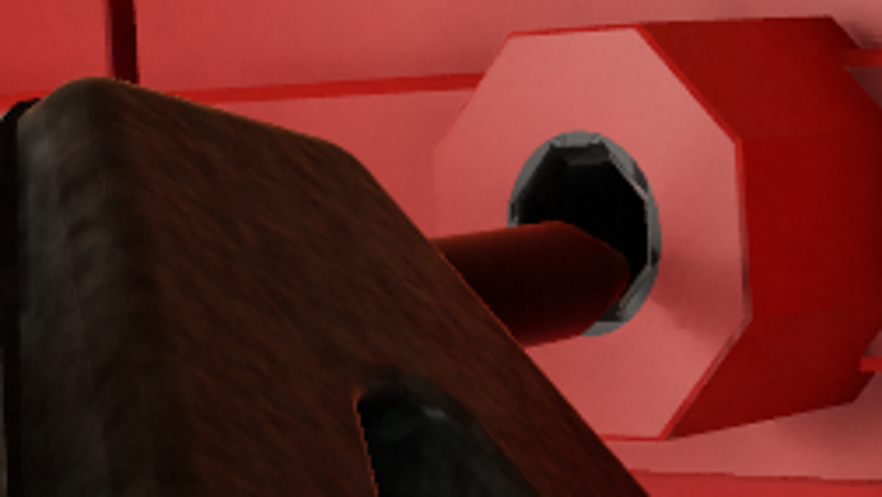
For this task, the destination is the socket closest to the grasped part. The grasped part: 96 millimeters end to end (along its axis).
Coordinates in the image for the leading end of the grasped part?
(610, 271)
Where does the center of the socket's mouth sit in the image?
(582, 234)
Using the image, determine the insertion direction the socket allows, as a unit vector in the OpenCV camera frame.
[0.60, -0.02, 0.80]
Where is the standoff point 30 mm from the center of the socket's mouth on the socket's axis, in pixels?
(143, 285)
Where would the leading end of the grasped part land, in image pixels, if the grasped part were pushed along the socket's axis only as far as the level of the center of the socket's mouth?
(634, 268)
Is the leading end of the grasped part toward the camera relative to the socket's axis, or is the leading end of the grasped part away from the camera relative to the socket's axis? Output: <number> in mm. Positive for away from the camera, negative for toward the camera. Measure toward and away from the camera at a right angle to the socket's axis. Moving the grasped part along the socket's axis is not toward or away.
-3.3
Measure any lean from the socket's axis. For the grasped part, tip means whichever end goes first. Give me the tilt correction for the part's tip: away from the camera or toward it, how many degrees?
Toward the camera, 14°
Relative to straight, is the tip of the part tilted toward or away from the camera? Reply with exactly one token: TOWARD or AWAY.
AWAY
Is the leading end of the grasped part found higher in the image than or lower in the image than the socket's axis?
lower
